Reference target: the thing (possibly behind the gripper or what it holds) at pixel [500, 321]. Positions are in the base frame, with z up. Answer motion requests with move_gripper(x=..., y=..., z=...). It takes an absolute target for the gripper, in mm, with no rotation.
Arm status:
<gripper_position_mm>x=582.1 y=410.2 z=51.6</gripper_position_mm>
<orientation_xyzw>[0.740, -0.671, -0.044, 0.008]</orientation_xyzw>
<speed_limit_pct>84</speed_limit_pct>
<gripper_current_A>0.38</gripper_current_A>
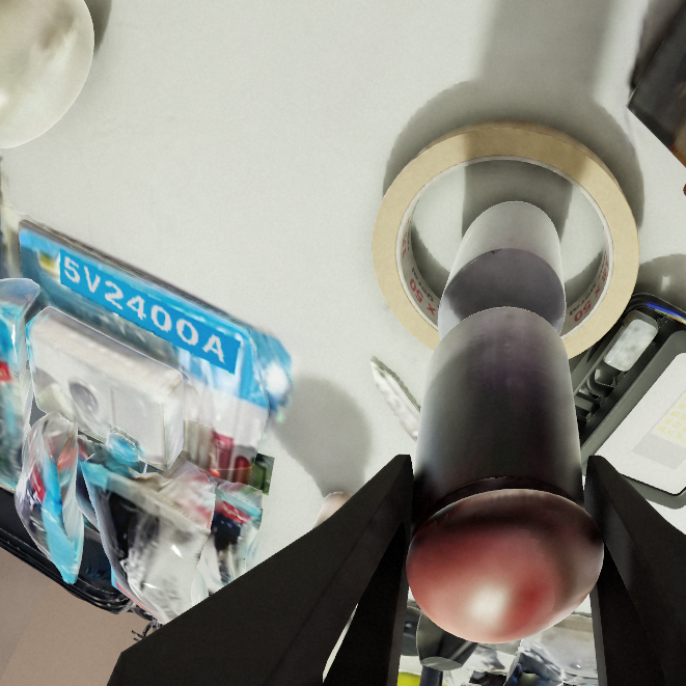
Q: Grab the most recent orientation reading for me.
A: [0.740, -0.671, -0.044, 0.008]

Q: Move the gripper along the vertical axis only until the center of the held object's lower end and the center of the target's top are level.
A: move_gripper(x=582.1, y=410.2, z=27.5)
